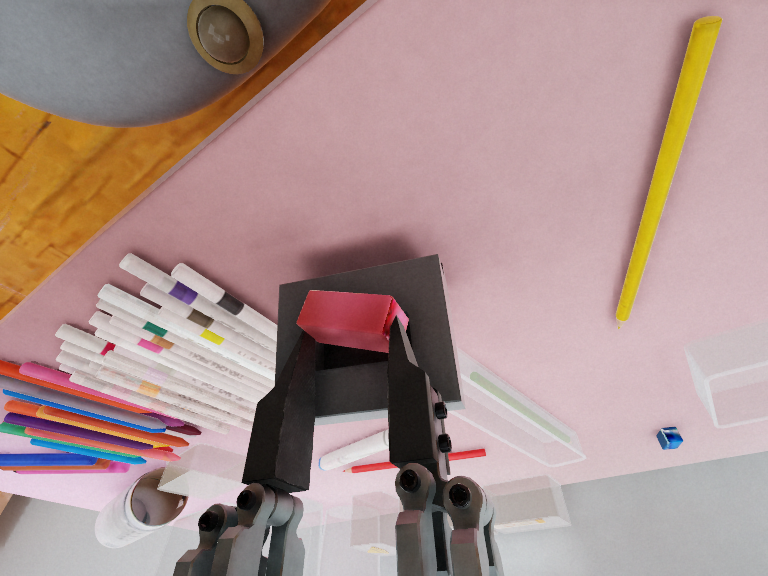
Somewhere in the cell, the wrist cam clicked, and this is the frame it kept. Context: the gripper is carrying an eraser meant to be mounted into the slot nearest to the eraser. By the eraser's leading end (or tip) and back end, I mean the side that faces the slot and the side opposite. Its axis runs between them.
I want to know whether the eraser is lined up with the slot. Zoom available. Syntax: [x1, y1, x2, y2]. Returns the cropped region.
[260, 200, 490, 430]
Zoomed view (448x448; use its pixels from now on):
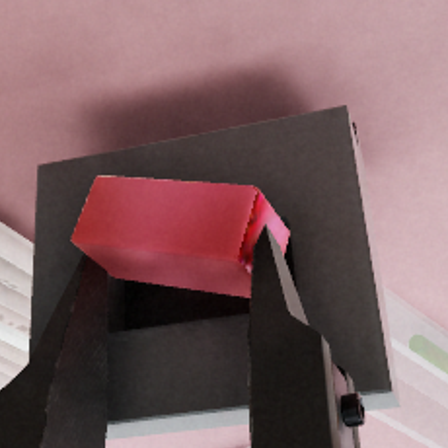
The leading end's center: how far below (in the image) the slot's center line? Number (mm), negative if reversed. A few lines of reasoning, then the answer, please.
Leading end at (199, 256), slot at (196, 274)
Gap along the axis ≈ 6.7 mm
Pushed straight in, it lands at (208, 265)
Its miss has a component of 8.6 px up in the image
Scale that way ≈ 4.28 px/mm
Offset = 8.6 / 4.28 = 2.0 mm
=> -2.0
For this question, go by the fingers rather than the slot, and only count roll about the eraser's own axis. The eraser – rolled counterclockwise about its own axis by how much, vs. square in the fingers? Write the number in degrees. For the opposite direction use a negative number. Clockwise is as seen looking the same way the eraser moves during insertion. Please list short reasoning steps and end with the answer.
Across its leading end, its midline runs from (188, 290) to (210, 224)
Square in the fingers, that would run from (200, 289) to (198, 225)
So it's rolled about 20° clockwise
=> -20
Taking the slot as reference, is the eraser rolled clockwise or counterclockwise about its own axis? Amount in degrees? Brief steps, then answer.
Across its leading end, its midline runs from (188, 290) to (210, 224)
Matched to the slot, that would run from (199, 289) to (199, 224)
So it's rolled about 19° clockwise
=> Clockwise, 19°
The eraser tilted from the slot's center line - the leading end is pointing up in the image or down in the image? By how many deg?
Down, 8°
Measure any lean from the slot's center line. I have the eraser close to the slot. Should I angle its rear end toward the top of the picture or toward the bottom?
Bottom
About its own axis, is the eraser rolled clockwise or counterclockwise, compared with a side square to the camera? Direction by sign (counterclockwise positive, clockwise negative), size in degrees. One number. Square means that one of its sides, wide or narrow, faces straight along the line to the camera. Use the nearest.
32
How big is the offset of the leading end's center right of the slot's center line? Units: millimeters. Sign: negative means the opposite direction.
2.9
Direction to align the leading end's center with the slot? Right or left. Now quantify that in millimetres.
Left, 2.9 mm
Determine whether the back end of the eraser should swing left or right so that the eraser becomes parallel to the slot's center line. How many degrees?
Right, 7°
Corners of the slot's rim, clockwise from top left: (103, 246), (288, 215), (298, 306), (103, 334)
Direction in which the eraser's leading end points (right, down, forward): [0.37, 0.50, 0.78]
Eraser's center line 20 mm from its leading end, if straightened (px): (168, 226)
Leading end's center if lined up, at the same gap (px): (186, 266)
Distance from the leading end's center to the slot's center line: 3.6 mm
